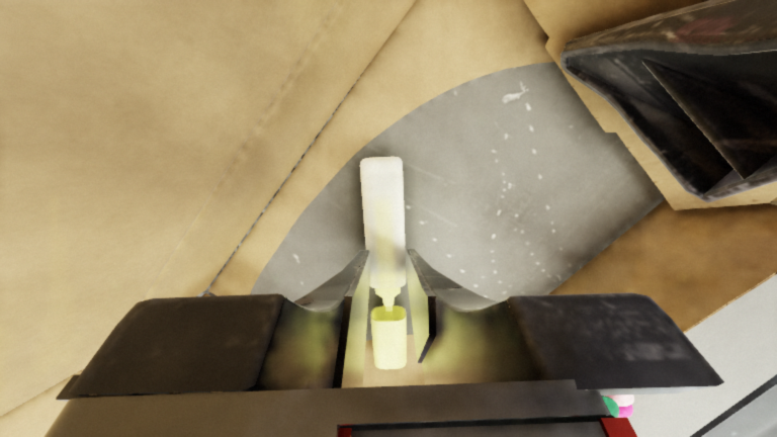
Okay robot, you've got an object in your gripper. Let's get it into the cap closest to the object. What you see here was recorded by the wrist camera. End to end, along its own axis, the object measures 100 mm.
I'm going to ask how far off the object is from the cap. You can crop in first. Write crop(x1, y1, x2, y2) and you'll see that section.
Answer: crop(340, 240, 450, 350)
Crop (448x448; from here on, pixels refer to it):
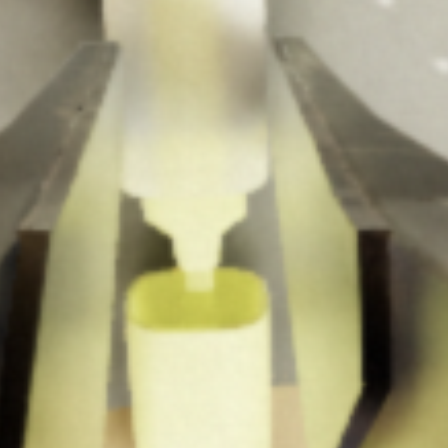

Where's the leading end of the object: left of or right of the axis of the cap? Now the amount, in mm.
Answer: Right, 0.5 mm

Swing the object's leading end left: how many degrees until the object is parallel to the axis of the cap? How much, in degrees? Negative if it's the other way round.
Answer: 0

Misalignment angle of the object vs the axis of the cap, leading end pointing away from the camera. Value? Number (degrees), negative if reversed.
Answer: +2
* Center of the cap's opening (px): [196, 298]
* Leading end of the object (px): [199, 288]
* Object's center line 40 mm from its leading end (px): [188, 72]
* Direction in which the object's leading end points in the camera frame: [0.04, 0.94, 0.33]
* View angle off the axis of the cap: 51°
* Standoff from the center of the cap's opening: 2.0 mm
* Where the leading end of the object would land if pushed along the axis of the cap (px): [199, 298]
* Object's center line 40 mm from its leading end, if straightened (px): [189, 68]
